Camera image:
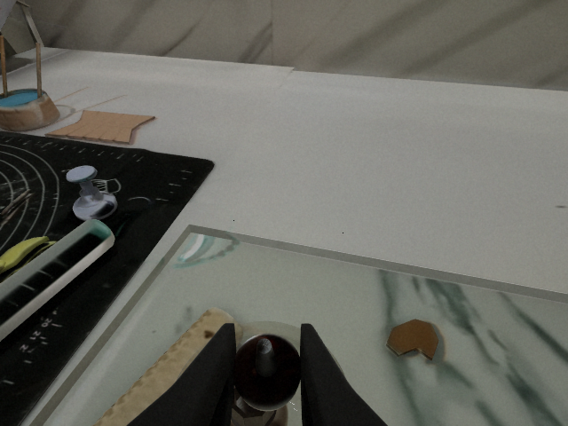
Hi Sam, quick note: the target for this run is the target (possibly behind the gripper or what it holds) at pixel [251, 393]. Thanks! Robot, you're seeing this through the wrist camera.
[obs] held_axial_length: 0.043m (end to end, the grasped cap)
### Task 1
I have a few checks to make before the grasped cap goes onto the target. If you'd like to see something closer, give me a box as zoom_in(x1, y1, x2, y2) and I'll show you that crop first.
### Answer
zoom_in(190, 146, 470, 426)
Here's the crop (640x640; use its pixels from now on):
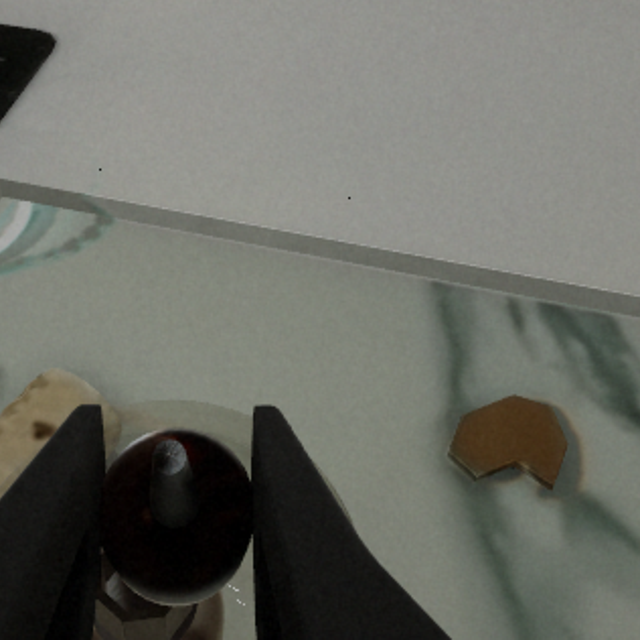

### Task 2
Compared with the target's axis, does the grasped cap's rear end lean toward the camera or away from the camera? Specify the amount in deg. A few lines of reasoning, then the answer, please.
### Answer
Bottom at [178, 525]
30 mm back along its center line: [172, 482]
If it were straight, that would be at [173, 406]
The difference has a component of 68.9 px toward the camera
At about 7.98 px/mm, that's 68.9 / 7.98 = 8.6 mm
Its rear end leans asin(8.6 / 30) = 17° that way, so its bottom points away from the camera
Answer: toward, 17°

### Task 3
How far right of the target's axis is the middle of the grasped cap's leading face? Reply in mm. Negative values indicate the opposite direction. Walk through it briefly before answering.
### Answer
Bottom at [178, 525], target at [141, 566]
Gap along the axis ≈ 11.6 mm
Pushed straight on, it lands at [179, 561]
Its miss has a component of 38.8 px right
Scale that way ≈ 6.63 px/mm
Offset = 38.8 / 6.63 = 5.9 mm
Answer: 5.9

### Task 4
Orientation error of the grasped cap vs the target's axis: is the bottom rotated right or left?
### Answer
right

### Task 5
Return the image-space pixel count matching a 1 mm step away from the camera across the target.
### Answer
6.8

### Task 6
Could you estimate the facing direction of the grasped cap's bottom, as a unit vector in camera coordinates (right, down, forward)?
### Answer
[-0.02, 0.55, 0.83]

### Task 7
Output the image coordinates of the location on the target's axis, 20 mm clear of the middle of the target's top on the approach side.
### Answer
[133, 501]
